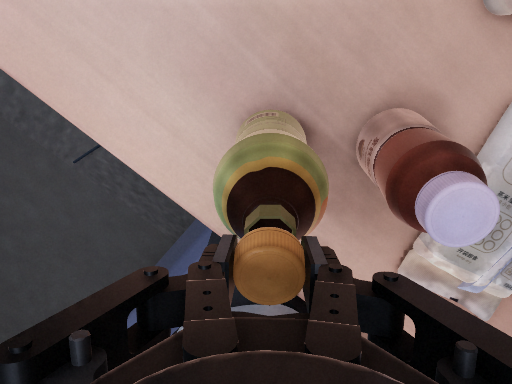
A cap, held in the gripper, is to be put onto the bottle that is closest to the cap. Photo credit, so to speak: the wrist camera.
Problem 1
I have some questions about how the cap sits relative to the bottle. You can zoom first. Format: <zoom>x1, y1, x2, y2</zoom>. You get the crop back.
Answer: <zoom>220, 180, 360, 320</zoom>
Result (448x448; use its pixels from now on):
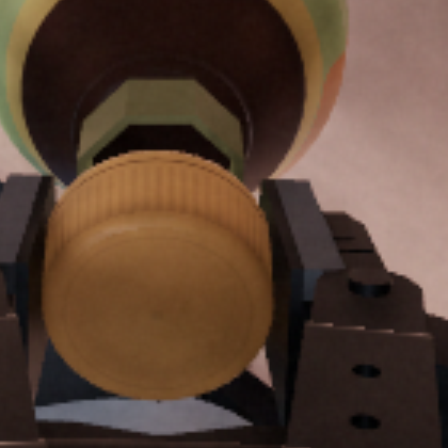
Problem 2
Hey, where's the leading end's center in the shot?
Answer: (157, 243)
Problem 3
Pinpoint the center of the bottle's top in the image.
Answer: (160, 190)
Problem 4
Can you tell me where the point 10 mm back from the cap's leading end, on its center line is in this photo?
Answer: (157, 285)
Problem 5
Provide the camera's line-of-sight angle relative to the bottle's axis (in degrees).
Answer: 29
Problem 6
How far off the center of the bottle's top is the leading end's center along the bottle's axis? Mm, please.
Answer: 10 mm
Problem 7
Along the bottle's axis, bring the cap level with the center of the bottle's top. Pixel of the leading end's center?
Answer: (158, 209)
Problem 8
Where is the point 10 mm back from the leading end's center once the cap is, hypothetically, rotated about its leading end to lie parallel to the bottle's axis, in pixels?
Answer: (156, 282)
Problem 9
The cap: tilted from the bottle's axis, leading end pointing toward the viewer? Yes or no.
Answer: yes
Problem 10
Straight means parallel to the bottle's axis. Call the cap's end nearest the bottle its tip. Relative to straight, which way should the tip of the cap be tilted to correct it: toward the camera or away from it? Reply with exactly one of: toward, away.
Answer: away
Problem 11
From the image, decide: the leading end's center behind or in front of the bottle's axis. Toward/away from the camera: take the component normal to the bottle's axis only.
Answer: behind
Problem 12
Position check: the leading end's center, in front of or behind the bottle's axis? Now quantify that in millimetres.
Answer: 3 mm behind
